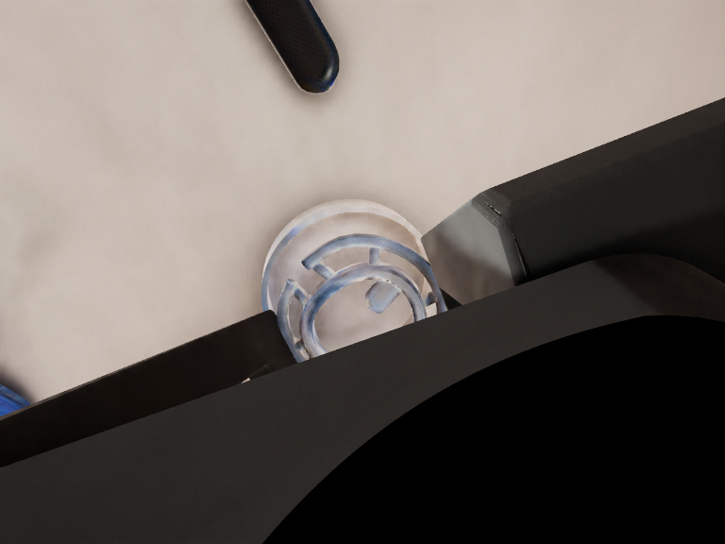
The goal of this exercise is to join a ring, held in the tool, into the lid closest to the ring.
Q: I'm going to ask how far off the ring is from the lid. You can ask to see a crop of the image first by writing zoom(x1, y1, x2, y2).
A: zoom(210, 60, 580, 430)
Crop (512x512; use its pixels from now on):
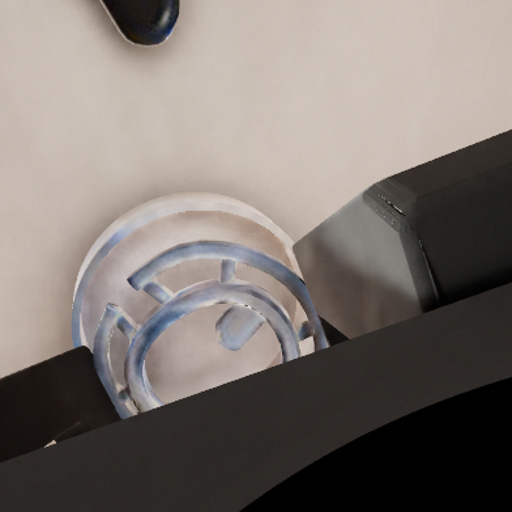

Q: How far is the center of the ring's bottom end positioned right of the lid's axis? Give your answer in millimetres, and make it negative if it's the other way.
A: -0.5

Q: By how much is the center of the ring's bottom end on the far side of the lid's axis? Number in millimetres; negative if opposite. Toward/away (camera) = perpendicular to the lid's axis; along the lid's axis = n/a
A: -2.7

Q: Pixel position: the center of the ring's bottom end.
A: [208, 355]

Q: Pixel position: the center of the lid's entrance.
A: [198, 323]

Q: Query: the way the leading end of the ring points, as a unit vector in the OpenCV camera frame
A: [-0.01, -0.39, 0.92]

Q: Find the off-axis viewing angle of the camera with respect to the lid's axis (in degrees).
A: 27

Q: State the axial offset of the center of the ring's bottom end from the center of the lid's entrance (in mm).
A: 17.3

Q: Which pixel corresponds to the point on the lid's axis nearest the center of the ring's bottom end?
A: [216, 367]

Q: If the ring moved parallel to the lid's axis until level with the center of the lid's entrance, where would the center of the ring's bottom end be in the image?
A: [191, 312]
